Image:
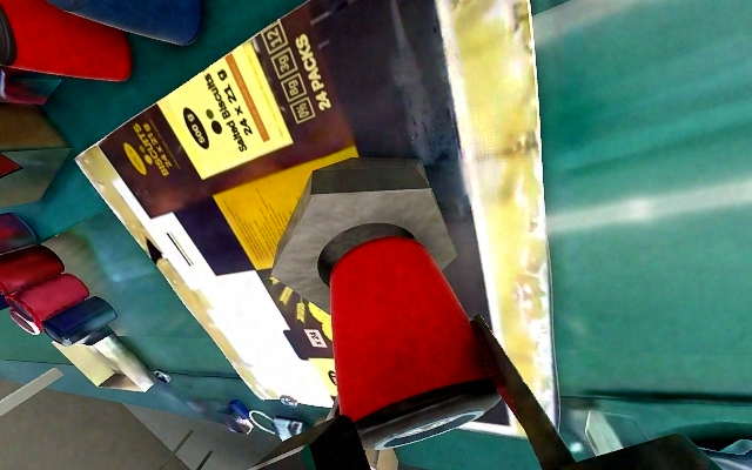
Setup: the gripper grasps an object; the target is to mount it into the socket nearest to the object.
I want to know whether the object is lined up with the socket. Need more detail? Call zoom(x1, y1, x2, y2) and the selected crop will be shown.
zoom(230, 100, 600, 470)
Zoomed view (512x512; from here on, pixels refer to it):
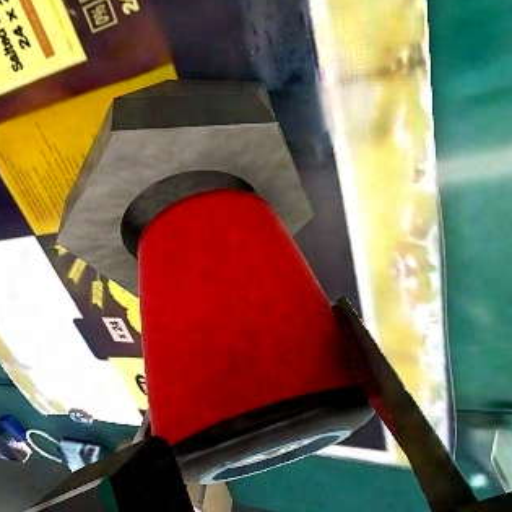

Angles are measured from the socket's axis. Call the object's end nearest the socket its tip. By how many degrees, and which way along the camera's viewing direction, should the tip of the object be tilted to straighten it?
2° away from the camera

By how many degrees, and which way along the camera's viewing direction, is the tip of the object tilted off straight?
2° toward the camera

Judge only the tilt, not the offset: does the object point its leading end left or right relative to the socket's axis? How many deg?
2 degrees left

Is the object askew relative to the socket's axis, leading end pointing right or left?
Left

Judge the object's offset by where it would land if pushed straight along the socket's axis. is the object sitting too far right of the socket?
yes

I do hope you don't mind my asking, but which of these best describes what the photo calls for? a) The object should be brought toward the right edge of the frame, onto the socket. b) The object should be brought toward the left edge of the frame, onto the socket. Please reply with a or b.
b

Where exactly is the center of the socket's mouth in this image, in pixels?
(194, 228)

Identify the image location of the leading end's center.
(209, 240)

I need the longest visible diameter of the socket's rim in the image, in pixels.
145

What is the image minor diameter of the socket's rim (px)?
99

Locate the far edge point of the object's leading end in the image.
(217, 277)

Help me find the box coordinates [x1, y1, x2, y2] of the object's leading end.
[137, 187, 276, 281]

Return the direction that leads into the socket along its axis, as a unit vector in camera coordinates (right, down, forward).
[-0.18, -0.63, 0.75]

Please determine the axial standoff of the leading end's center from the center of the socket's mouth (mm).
10.0

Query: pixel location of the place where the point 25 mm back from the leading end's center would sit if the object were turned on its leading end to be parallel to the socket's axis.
(220, 281)

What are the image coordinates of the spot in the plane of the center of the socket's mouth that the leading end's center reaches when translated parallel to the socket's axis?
(205, 227)
